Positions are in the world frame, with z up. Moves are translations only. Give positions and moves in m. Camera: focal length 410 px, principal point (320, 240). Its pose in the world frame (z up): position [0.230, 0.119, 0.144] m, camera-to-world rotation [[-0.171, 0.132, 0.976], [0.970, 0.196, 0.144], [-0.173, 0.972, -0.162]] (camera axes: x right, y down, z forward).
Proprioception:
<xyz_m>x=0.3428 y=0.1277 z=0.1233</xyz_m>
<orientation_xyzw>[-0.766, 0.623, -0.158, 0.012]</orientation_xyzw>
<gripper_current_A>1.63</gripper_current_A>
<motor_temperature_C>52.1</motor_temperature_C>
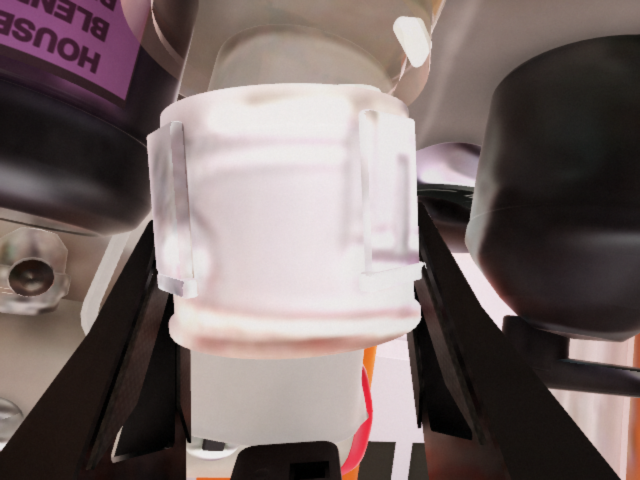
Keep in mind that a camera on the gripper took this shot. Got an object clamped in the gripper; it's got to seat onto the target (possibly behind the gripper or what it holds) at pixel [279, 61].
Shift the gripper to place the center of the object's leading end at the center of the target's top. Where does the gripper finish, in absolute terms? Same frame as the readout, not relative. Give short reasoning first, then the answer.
Now at x=0.3428 y=0.1277 z=0.1233
Move by x=-0.0094 y=-0.0047 z=-0.0101
x: 0.3428 - 0.0094 = 0.3334
y: 0.1277 - 0.0047 = 0.1230
z: 0.1233 - 0.0101 = 0.1132
Answer: x=0.3334 y=0.1230 z=0.1132
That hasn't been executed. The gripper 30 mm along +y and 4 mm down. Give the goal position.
x=0.3428 y=0.1577 z=0.1193
